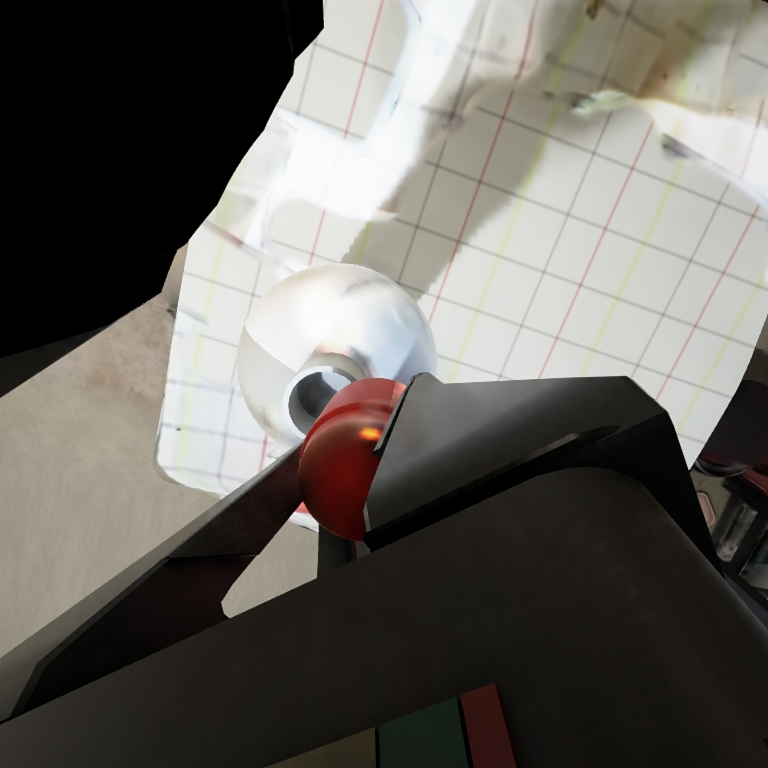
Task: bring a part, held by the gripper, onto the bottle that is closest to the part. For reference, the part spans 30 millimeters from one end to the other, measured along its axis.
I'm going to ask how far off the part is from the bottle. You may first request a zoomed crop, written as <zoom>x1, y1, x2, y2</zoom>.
<zoom>200, 280, 520, 600</zoom>
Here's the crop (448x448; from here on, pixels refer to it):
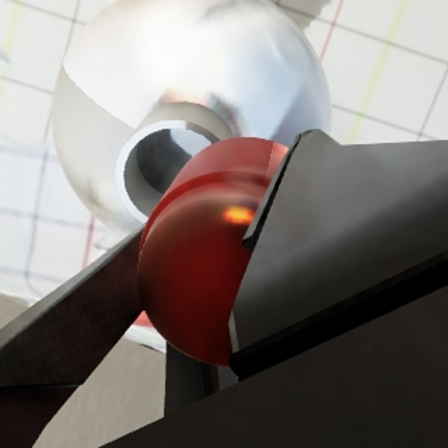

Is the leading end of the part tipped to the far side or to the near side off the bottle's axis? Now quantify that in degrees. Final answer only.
0 deg

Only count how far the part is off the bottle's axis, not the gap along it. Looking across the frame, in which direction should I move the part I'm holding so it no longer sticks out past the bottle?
To the left.

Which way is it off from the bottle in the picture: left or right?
Right

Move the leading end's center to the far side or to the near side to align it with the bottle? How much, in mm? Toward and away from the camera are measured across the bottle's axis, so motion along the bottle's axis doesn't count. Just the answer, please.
1.7 mm to the near side

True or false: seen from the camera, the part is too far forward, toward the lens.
False

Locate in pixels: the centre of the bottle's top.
[175, 177]

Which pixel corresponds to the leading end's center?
[249, 210]

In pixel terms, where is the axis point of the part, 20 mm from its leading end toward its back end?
[236, 258]

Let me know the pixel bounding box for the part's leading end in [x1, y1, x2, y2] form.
[172, 134, 327, 281]

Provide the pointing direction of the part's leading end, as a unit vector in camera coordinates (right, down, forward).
[0.09, -0.26, 0.96]

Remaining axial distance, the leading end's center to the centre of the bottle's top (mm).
6.3 mm

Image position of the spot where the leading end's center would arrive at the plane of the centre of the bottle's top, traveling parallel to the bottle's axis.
[249, 197]

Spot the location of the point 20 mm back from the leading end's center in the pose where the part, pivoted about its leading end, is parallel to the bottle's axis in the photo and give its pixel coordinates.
[249, 261]

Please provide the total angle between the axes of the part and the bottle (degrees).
6
